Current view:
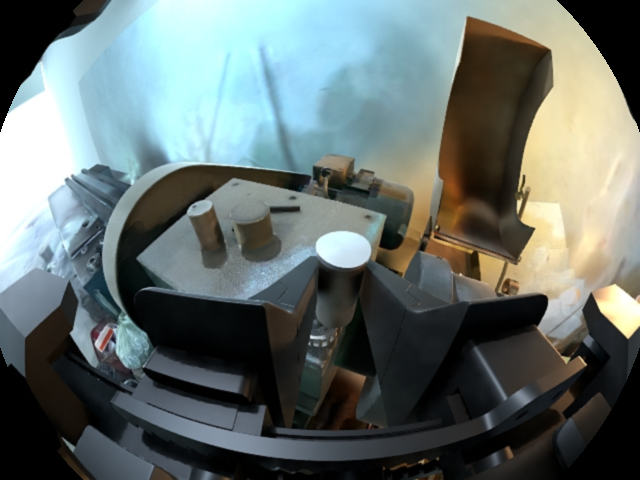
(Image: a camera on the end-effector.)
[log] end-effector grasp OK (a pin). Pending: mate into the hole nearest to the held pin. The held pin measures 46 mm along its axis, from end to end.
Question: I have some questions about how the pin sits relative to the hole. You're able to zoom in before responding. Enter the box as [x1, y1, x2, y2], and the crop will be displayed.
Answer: [290, 230, 430, 370]
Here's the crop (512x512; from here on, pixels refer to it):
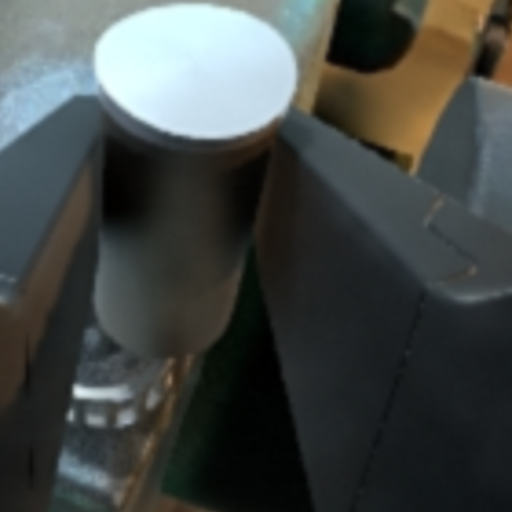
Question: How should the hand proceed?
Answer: Tilt the pin's tail end 4° toward the camera, pivoting on its leading end. Shift the pin 9.3 mm left and 1.1 mm away from the camera. Then slide it straight in.
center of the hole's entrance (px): [99, 330]
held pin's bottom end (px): [163, 302]
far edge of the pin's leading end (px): [164, 248]
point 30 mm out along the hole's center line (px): [98, 223]
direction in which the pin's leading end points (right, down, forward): [-0.03, 0.78, 0.63]
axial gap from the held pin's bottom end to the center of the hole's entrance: 12.2 mm
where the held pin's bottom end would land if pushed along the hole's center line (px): [158, 339]
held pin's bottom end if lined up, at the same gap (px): [99, 292]
